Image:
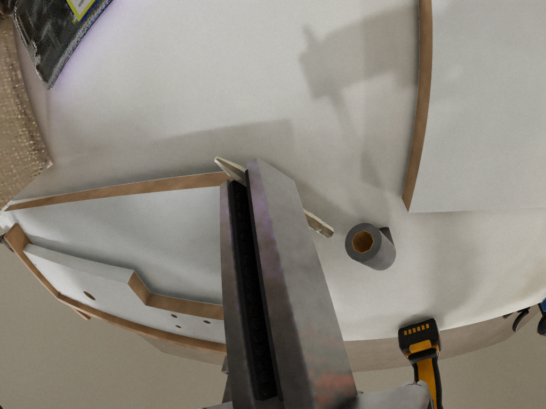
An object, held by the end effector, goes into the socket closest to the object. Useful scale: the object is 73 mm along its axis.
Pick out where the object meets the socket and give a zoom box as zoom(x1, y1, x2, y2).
zoom(290, 180, 390, 280)
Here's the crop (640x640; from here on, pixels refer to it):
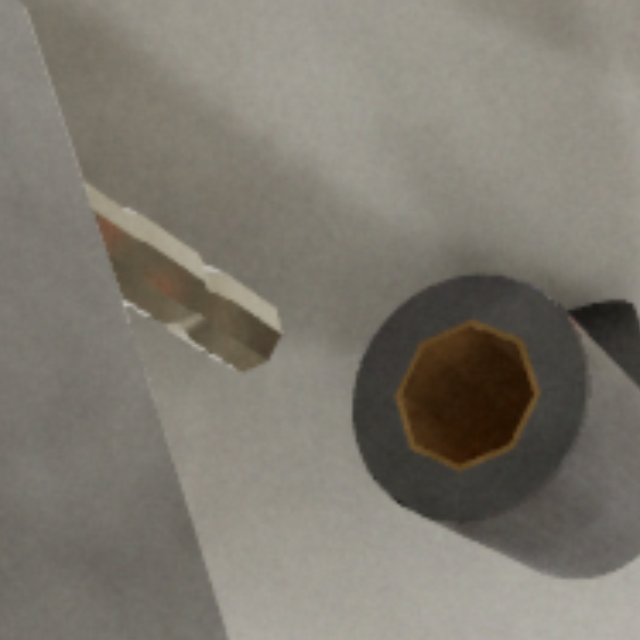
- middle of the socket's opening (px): (466, 394)
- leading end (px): (248, 335)
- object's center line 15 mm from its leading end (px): (148, 269)
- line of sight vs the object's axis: 37°
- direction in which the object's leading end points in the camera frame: [0.67, 0.41, 0.62]
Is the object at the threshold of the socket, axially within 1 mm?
no
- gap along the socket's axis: 14.3 mm
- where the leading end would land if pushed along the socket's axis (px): (320, 378)
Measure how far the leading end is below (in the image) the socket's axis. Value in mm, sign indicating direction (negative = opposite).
-4.8
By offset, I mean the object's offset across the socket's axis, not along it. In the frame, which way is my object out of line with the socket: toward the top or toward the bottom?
top
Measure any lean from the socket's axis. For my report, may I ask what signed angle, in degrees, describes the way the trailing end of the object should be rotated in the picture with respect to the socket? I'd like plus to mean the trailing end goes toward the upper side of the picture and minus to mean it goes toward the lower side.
-4°
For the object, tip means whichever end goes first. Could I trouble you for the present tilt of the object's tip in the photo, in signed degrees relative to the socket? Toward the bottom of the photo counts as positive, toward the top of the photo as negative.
+4°
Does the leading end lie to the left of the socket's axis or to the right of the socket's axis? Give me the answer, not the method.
left
